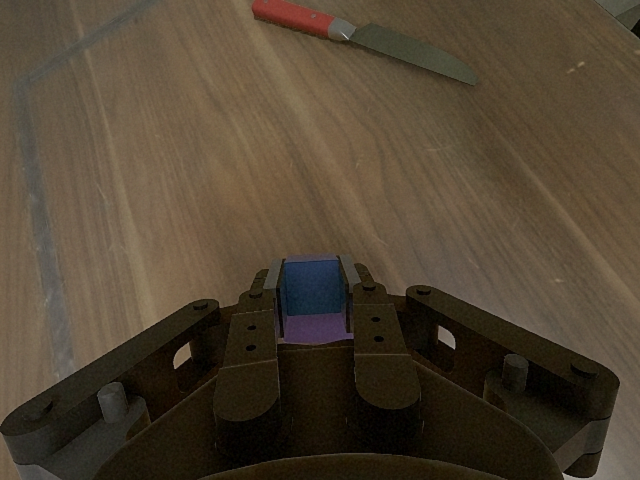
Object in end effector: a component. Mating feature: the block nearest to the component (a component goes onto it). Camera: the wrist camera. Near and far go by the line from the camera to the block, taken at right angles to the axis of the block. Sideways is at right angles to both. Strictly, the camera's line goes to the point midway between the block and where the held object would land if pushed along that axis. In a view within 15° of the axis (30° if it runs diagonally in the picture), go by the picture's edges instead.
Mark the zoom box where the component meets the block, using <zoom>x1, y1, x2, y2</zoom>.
<zoom>190, 150, 430, 390</zoom>
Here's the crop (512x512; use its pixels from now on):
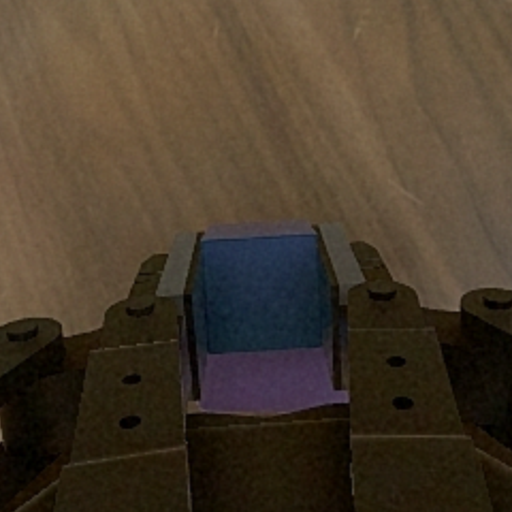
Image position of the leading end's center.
(260, 271)
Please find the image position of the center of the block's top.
(272, 328)
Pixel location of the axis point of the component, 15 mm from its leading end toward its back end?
(261, 284)
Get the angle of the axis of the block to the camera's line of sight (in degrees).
15
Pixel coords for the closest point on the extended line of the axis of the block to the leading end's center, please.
(262, 325)
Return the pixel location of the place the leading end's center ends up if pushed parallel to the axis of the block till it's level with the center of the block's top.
(270, 276)
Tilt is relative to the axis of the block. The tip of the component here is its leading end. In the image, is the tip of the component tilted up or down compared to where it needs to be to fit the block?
up
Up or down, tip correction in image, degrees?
Down 12°
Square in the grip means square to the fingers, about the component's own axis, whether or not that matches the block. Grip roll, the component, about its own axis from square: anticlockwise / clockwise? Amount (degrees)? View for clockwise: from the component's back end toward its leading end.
0°
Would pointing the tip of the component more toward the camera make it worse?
No
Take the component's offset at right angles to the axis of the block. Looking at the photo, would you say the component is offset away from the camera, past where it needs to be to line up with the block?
Yes
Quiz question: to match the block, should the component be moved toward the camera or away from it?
Toward it
